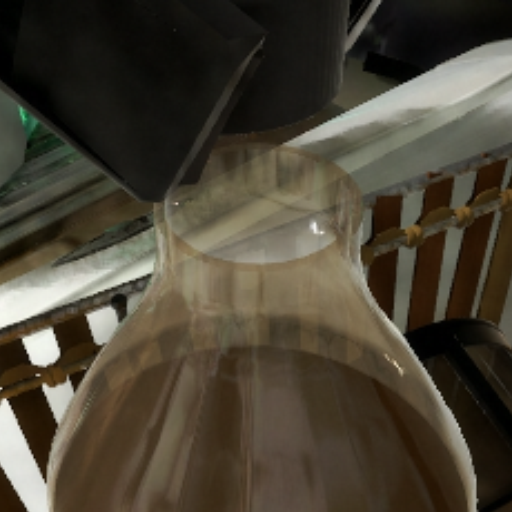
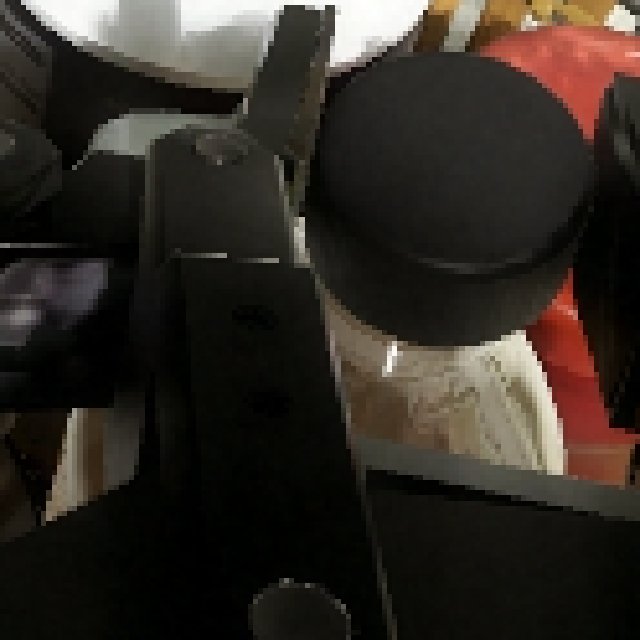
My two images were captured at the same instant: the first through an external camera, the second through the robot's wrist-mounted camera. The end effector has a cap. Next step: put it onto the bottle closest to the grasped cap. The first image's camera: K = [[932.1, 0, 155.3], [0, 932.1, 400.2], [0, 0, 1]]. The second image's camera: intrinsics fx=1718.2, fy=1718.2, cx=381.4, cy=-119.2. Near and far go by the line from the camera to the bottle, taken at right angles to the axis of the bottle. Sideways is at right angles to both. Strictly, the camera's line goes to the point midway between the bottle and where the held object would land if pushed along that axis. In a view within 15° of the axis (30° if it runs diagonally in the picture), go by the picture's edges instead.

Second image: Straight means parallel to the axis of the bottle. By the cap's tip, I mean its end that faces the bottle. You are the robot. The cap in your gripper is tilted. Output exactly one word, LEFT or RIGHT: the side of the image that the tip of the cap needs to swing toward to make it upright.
LEFT
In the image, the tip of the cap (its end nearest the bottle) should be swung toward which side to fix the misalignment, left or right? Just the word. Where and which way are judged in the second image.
left
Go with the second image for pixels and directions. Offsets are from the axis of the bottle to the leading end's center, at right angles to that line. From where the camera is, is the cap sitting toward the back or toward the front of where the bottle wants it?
front
